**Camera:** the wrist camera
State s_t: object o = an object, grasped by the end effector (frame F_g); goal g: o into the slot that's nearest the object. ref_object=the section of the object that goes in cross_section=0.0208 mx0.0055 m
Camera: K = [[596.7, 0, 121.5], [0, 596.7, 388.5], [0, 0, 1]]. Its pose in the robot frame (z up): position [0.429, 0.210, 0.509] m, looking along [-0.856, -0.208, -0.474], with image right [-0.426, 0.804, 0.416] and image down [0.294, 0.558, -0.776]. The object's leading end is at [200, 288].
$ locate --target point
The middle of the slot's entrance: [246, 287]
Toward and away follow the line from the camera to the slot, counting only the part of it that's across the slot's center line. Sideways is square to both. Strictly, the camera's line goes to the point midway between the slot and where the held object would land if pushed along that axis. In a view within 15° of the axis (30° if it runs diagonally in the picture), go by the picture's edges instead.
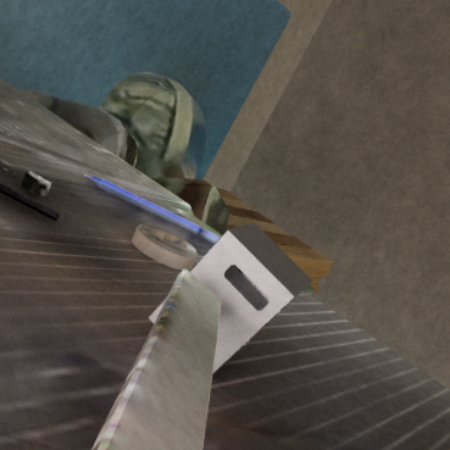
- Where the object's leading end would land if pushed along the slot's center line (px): [209, 283]
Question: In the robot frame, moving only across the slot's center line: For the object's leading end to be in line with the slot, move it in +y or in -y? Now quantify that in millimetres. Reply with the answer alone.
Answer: 14.0 mm +y
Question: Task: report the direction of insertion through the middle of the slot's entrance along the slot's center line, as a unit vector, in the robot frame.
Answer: [-1.00, 0.00, 0.00]
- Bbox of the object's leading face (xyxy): [180, 269, 221, 307]
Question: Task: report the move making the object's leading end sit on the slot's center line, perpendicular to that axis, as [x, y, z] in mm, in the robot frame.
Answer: [0.0, 14.0, 6.6]
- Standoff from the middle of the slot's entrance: 12.6 mm
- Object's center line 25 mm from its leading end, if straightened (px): [178, 298]
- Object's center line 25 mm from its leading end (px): [195, 304]
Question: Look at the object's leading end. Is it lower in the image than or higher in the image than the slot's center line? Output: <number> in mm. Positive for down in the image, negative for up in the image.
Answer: -8.5
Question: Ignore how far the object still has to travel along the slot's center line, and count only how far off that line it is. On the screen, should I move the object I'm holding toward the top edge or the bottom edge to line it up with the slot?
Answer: bottom
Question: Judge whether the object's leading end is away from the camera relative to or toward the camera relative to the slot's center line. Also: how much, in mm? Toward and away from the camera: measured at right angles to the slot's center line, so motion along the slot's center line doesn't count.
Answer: 12.9 mm away
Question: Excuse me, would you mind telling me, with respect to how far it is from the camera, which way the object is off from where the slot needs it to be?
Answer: Too far from the camera
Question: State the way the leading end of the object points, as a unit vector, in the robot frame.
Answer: [-0.97, -0.26, -0.05]
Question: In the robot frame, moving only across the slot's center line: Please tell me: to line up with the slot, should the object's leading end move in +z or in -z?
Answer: +z
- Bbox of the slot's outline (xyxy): [224, 264, 268, 310]
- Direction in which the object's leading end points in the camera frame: [0.18, -0.39, 0.90]
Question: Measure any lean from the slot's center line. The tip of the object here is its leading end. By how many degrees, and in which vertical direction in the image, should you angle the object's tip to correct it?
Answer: 11° down
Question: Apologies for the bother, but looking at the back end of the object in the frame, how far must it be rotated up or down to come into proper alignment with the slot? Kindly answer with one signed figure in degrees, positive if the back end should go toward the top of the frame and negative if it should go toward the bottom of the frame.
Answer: +11°
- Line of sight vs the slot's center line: 16°
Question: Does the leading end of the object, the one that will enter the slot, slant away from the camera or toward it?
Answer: away
